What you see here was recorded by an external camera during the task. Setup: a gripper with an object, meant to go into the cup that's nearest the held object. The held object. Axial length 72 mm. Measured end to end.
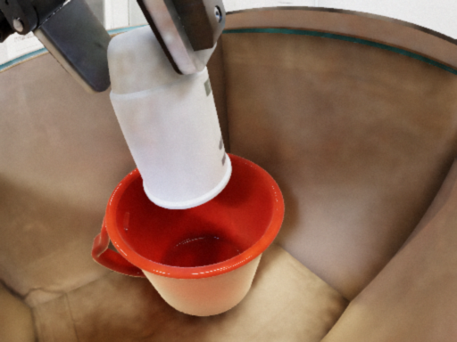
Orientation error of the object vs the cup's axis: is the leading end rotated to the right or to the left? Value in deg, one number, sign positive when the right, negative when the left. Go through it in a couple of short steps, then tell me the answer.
Leading end at (187, 174)
50 mm back along its center line: (158, 80)
If it were straight, that would be at (178, 74)
The difference has a component of 20.0 px to the left
At about 2.53 px/mm, that's 20.0 / 2.53 = 7.9 mm
Its back end leans asin(7.9 / 50) = 9° that way, so its leading end points to the right
=> 9
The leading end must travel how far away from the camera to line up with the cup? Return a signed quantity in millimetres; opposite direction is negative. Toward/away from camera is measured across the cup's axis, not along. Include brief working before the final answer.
Leading end at (187, 174), cup at (192, 193)
Gap along the axis ≈ 5.9 mm
Pushed straight in, it lands at (188, 184)
Its miss has a component of 10.0 px further from the camera
Scale that way ≈ 1.23 px/mm
Offset = 10.0 / 1.23 = 8.1 mm
=> -8.1
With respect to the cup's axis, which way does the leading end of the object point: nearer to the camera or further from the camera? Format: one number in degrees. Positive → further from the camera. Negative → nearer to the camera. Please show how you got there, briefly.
If it were straight, the object would be seen about 55° from end-on
It's seen about 49° from end-on
Its back end leans 55 - 49 = 6° nearer to the camera, so its leading end points further from the camera
=> 6
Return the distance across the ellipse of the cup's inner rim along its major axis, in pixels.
164 px
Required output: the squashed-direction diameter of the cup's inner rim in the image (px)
112 px
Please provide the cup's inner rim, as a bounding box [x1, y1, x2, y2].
[112, 152, 276, 266]
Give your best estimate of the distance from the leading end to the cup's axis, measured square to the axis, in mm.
8.3 mm
